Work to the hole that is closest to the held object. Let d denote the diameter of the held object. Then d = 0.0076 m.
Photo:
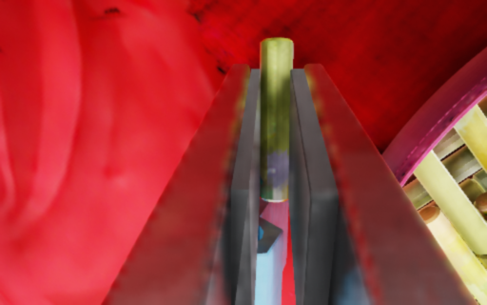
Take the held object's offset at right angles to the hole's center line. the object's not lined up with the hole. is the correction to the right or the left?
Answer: to the left

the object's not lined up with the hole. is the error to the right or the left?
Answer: to the right

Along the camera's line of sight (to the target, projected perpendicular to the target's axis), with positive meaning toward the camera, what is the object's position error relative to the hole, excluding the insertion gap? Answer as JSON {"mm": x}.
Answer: {"mm": -6.6}

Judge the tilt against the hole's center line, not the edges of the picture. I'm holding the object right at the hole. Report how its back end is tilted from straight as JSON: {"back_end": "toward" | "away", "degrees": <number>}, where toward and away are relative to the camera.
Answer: {"back_end": "away", "degrees": 9.3}

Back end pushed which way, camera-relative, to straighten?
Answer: Toward the camera.
